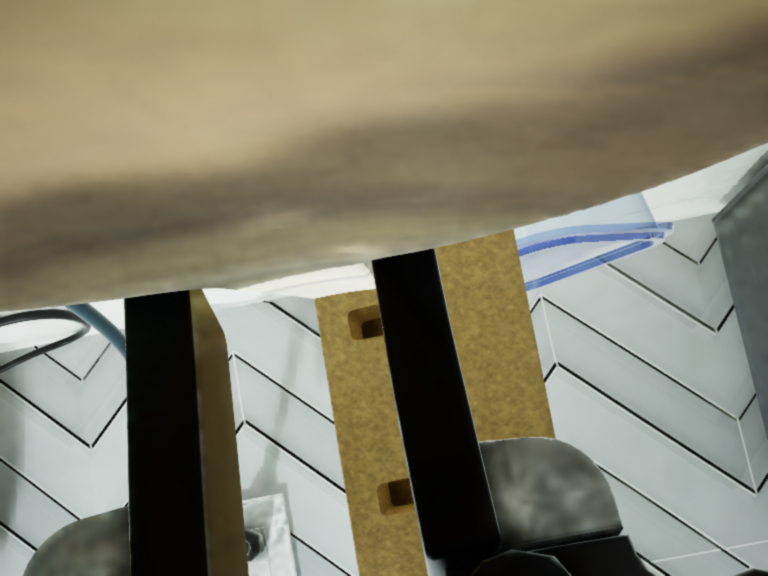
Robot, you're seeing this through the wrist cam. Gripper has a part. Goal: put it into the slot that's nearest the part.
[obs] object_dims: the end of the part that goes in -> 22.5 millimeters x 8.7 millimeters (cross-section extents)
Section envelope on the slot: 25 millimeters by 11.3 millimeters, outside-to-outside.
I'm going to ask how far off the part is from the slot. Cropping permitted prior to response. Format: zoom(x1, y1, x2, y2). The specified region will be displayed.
zoom(260, 180, 490, 410)
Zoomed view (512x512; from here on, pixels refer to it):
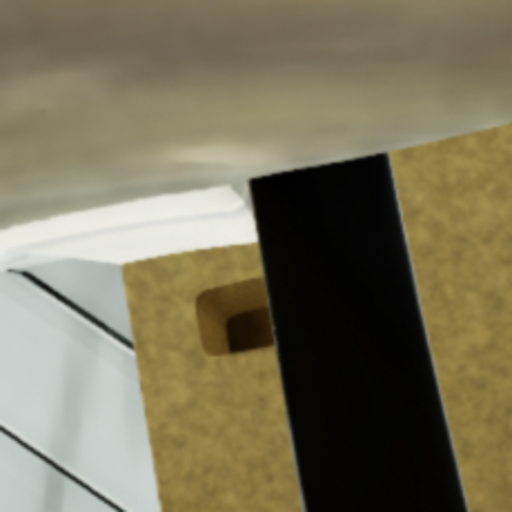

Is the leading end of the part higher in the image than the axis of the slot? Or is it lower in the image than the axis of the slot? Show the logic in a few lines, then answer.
Leading end at [184, 224], slot at [274, 309]
Gap along the axis ≈ 29.8 mm
Pushed straight in, it lands at [213, 252]
Its miss has a component of 58.1 px toward the top of the picture
Scale that way ≈ 6.21 px/mm
Offset = 58.1 / 6.21 = 9.4 mm
Answer: Higher

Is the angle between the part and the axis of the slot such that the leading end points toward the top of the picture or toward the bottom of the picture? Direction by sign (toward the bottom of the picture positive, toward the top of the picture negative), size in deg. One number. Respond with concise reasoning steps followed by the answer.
Leading end at [184, 224]
50 mm back along its center line: [169, 210]
If it were straight, that would be at [119, 161]
The difference has a component of 48.3 px toward the bottom of the picture
At about 8.09 px/mm, that's 48.3 / 8.09 = 6.0 mm
Its tail end leans asin(6.0 / 50) = 7° that way, so its leading end points toward the top of the picture
Answer: -7
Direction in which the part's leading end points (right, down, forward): [-0.01, 0.03, 1.00]
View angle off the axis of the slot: 9°
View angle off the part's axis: 3°
